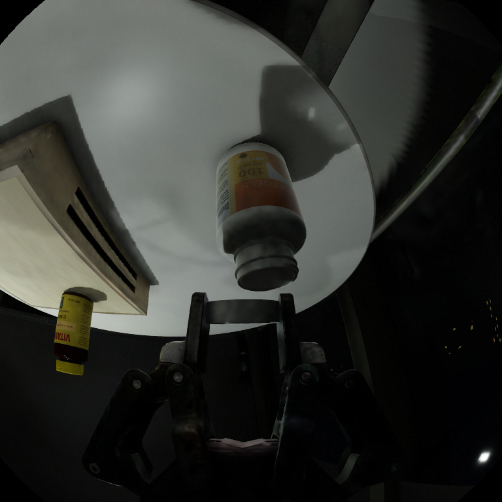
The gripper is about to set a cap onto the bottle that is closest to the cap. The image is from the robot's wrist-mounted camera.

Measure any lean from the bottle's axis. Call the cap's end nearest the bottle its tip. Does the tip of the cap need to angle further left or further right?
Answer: Further left

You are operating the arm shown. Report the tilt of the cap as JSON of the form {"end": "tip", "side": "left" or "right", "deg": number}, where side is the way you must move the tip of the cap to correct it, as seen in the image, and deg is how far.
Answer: {"end": "tip", "side": "left", "deg": 5}

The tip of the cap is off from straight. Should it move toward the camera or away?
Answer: away

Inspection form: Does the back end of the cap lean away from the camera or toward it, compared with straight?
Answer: The back end leans 12° away from the camera.
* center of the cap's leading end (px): [242, 303]
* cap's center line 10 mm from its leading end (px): [243, 321]
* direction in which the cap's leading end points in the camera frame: [-0.02, -0.94, 0.33]
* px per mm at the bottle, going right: 1.7
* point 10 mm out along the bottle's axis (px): [270, 297]
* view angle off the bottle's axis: 67 degrees

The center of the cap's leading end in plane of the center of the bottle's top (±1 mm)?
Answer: no
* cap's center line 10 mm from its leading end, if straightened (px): [244, 321]
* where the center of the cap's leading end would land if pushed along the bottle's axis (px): [240, 282]
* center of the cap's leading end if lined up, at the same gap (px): [270, 301]
